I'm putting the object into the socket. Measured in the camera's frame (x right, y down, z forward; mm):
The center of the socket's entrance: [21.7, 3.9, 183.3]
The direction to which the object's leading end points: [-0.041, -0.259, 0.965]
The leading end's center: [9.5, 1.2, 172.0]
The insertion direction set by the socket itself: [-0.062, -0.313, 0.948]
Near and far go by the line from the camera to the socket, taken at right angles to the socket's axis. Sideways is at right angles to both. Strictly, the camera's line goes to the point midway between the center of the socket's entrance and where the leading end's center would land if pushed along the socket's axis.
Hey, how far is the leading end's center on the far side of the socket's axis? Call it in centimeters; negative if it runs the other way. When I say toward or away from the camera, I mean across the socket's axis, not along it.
-1.1

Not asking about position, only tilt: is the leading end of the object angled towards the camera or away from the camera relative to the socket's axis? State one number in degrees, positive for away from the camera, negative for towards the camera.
3

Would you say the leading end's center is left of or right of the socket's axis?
Left
